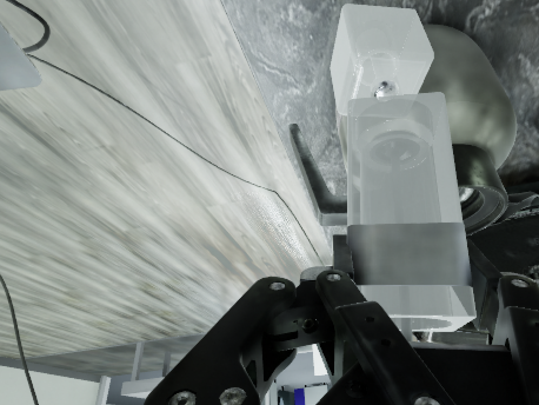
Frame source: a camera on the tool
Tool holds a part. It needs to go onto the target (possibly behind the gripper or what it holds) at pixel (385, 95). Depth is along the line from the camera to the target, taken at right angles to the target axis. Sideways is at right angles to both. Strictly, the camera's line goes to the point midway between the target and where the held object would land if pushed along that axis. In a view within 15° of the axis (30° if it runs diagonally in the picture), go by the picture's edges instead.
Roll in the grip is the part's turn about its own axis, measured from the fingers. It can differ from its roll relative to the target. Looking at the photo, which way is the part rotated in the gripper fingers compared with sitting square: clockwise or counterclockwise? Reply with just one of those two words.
counterclockwise
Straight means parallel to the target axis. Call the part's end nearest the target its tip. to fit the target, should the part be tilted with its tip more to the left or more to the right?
left
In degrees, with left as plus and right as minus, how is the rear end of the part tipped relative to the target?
+9°
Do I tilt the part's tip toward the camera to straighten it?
No.
